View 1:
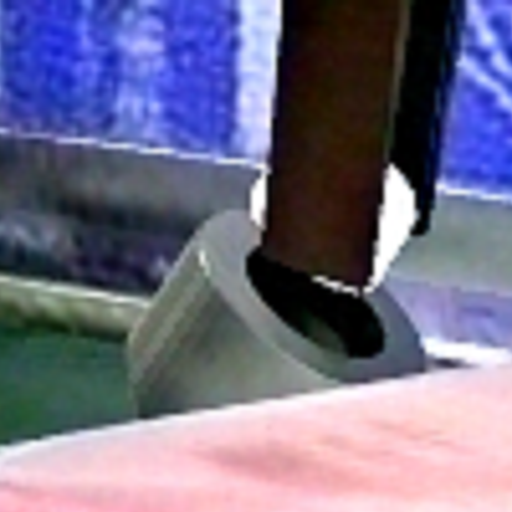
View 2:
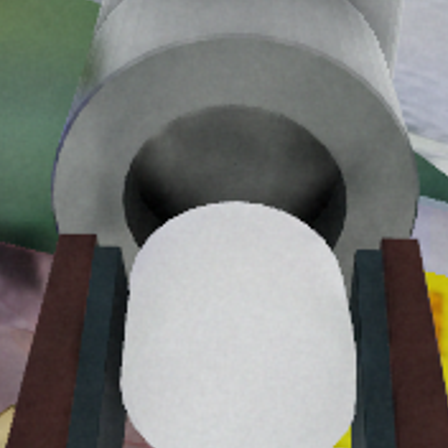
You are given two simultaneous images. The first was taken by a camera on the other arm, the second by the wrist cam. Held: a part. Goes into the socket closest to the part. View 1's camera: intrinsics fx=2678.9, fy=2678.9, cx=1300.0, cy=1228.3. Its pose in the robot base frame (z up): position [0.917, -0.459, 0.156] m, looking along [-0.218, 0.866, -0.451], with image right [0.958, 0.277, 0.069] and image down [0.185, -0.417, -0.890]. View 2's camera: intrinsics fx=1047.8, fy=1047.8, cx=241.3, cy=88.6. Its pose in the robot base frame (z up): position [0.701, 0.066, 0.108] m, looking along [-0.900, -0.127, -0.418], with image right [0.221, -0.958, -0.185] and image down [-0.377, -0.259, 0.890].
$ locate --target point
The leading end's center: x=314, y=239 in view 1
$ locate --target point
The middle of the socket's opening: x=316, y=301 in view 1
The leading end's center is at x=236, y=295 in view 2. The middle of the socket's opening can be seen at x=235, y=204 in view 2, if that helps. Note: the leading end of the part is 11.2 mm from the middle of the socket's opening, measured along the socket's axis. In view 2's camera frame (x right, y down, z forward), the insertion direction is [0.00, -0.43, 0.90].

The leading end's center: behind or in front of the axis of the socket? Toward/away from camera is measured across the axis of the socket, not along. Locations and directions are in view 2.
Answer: Behind
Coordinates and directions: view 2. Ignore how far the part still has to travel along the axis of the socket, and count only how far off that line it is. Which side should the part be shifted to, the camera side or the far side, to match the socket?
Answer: The camera side, 6.8 mm.
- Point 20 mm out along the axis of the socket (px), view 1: x=365, y=230
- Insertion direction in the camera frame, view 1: [-0.68, 0.56, 0.48]
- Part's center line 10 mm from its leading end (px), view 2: x=234, y=344
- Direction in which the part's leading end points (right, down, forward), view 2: [0.02, -0.41, 0.91]
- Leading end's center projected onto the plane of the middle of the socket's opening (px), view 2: x=236, y=246
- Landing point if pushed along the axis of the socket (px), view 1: x=287, y=279
